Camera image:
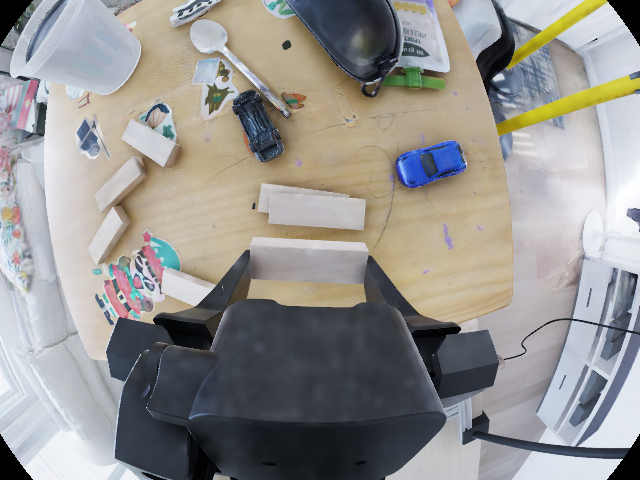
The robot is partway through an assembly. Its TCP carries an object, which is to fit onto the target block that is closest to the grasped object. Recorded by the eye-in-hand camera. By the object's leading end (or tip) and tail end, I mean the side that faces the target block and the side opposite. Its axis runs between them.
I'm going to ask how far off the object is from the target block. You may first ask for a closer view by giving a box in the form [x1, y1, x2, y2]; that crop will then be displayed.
[180, 160, 400, 380]
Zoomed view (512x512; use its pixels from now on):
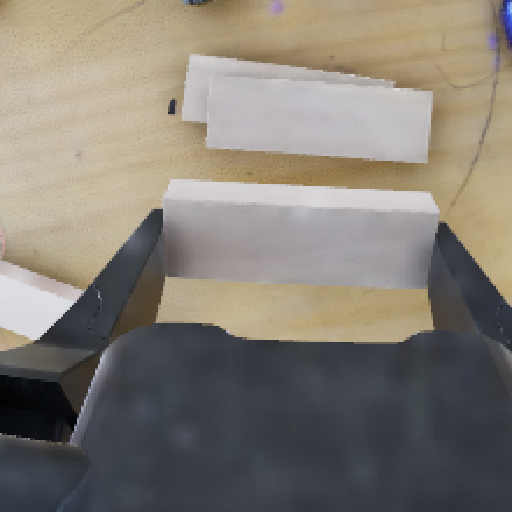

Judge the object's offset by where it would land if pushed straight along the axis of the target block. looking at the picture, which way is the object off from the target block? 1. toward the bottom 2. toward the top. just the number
1

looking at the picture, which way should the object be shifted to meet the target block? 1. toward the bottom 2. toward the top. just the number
2

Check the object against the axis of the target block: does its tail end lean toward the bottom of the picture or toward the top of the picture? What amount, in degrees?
15° down

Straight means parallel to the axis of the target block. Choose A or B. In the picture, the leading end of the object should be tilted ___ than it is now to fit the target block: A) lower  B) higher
A

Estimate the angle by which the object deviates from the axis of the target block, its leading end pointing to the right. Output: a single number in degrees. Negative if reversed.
-4

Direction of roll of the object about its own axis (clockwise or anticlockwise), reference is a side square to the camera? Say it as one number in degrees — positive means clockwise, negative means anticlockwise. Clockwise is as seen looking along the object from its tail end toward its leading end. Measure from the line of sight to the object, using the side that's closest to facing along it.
5
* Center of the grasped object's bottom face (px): (298, 223)
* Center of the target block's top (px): (318, 119)
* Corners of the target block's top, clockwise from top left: (209, 74), (434, 90), (428, 165), (204, 148)
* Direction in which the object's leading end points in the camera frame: [-0.05, -0.39, 0.92]
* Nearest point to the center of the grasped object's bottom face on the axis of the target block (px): (316, 121)
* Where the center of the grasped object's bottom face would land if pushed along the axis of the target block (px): (303, 208)
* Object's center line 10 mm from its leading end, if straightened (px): (296, 231)
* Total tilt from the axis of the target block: 15°
